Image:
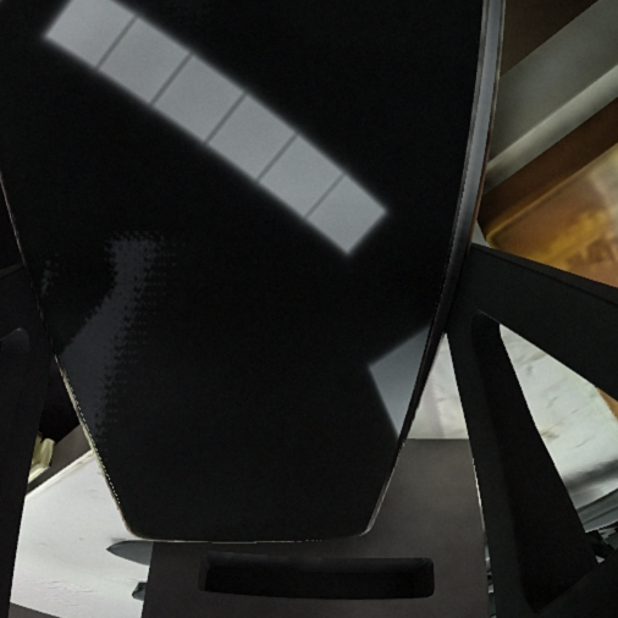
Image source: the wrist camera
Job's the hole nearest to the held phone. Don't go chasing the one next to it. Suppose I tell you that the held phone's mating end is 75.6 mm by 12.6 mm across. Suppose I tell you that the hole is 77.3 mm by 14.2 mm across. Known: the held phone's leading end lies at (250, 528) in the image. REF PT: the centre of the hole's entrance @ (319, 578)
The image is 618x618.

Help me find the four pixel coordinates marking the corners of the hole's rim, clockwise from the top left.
(202, 549), (433, 556), (435, 597), (196, 590)
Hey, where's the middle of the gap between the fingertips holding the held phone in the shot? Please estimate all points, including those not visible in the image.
(245, 277)
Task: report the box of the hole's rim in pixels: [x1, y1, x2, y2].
[196, 549, 435, 597]
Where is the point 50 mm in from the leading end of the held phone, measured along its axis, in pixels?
(248, 432)
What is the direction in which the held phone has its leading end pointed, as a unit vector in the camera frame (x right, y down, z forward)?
[0.04, 0.78, 0.63]
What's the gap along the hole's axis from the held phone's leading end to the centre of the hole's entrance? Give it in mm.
Unclear when looking along the axis: probably 0 to 16 mm. A look from the side would help.
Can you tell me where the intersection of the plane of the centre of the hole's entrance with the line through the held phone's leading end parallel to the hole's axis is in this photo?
(251, 535)
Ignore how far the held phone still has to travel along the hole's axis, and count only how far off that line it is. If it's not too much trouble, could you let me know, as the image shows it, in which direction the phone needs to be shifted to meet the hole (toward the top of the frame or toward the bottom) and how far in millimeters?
Toward the bottom of the frame, 16 mm
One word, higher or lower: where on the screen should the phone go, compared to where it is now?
lower
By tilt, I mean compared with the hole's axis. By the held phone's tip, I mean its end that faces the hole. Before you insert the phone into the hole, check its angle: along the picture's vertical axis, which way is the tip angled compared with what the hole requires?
Down
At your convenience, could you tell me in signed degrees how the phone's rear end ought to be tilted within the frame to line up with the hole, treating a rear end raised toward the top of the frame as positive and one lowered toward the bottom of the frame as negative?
-10°
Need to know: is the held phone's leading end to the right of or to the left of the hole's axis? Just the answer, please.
Left
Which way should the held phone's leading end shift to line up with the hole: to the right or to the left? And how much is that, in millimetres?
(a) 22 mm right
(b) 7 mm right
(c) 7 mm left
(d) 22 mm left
a
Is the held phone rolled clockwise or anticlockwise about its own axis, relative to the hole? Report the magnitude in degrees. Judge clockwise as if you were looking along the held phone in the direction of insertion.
Anticlockwise, 5 degrees
